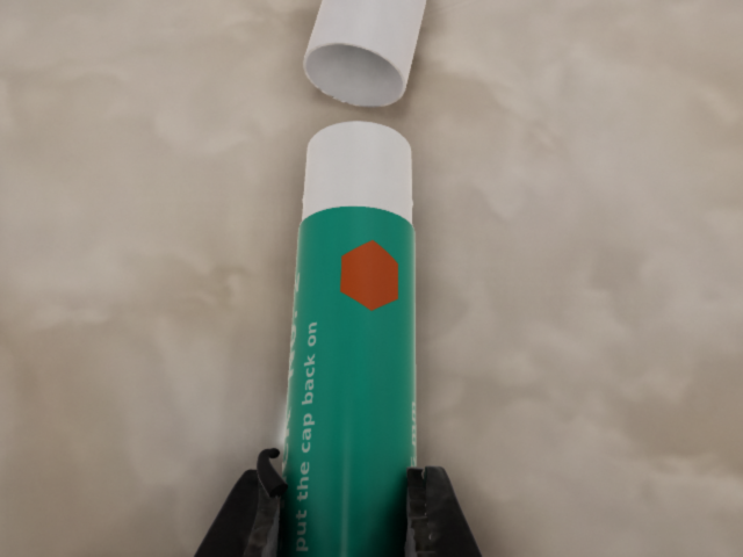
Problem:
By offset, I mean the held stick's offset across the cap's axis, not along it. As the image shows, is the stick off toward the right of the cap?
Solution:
Yes

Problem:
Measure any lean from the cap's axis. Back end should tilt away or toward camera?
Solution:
away

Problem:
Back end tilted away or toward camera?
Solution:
toward

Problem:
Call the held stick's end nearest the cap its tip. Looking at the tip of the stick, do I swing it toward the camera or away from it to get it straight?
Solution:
Toward

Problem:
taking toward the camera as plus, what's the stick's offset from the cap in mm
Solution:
+4.2 mm

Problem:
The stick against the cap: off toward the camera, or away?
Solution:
toward the camera

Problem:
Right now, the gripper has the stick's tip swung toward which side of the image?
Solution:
Left

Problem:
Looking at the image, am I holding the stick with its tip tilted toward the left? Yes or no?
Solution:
Yes

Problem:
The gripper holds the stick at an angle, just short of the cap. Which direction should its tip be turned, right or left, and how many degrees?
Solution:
Right, 11 degrees
